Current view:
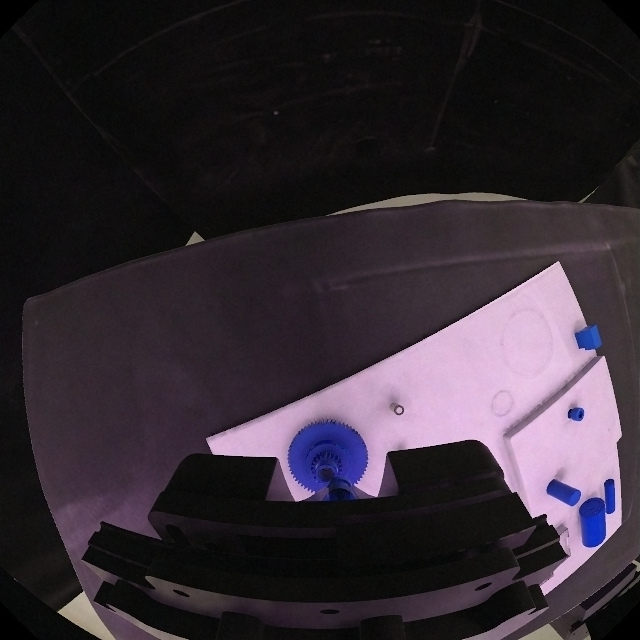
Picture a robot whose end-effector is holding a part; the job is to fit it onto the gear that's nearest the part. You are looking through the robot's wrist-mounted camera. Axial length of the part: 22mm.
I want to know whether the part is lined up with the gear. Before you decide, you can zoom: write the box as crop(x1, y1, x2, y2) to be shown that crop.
crop(290, 420, 390, 520)
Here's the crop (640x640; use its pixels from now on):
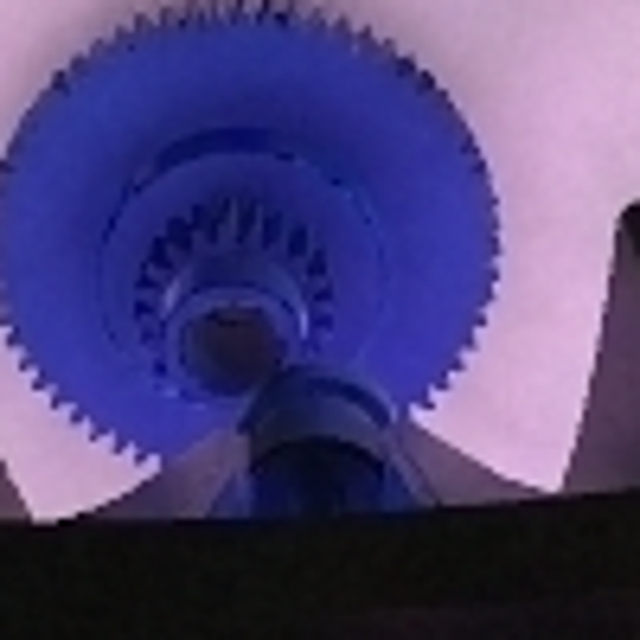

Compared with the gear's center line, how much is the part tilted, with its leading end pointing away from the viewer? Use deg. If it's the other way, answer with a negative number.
-3

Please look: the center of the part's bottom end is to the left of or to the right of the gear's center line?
Right

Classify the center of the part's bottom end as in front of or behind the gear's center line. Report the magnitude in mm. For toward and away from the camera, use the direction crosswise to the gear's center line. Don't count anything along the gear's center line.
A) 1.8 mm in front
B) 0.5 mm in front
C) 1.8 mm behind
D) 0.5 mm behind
A

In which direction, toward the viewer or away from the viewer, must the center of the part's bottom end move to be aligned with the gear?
Away
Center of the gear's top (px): (231, 348)
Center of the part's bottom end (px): (316, 429)
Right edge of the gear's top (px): (306, 348)
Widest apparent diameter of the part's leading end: 162 px
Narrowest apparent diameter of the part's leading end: 137 px
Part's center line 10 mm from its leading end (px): (317, 479)
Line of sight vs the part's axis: 27°
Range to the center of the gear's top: 20.2 cm
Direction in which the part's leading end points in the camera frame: [0.06, 0.10, 0.99]
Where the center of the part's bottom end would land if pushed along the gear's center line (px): (310, 332)
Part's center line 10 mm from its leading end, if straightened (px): (318, 473)
